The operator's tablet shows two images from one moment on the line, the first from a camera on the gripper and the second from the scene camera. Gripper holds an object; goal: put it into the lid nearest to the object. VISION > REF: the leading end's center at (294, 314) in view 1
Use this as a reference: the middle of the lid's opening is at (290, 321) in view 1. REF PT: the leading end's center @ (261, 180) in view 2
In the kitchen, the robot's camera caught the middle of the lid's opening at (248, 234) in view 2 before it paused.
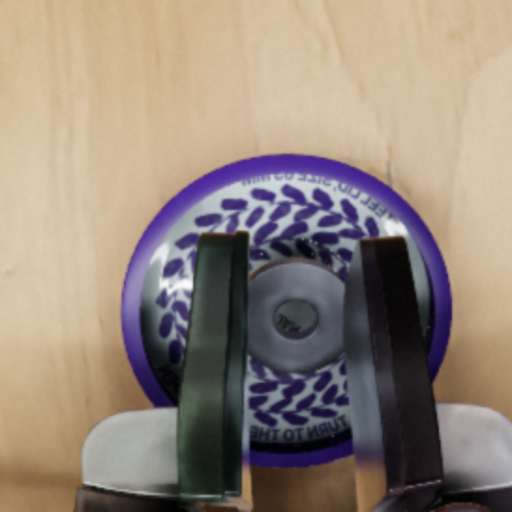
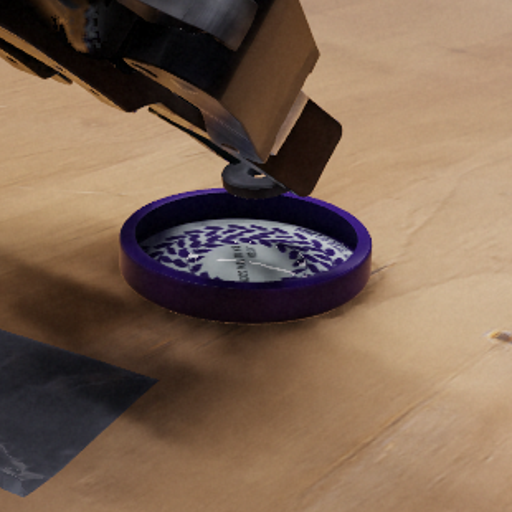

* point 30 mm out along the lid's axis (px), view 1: (308, 367)
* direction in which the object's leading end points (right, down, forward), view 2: [0.01, 0.83, 0.55]
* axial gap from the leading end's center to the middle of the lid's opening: 14.0 mm
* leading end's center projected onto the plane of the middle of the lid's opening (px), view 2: (260, 229)
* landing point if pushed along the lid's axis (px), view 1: (287, 298)
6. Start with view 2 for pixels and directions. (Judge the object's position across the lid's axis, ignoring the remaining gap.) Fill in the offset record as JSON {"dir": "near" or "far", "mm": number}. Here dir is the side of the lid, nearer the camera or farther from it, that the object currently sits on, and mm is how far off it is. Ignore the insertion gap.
{"dir": "far", "mm": 3.5}
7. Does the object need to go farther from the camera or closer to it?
Closer to the camera, by 3.5 mm.
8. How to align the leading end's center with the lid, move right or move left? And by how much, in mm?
3.0 mm left
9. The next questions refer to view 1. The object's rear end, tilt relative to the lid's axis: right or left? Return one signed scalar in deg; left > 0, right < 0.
2
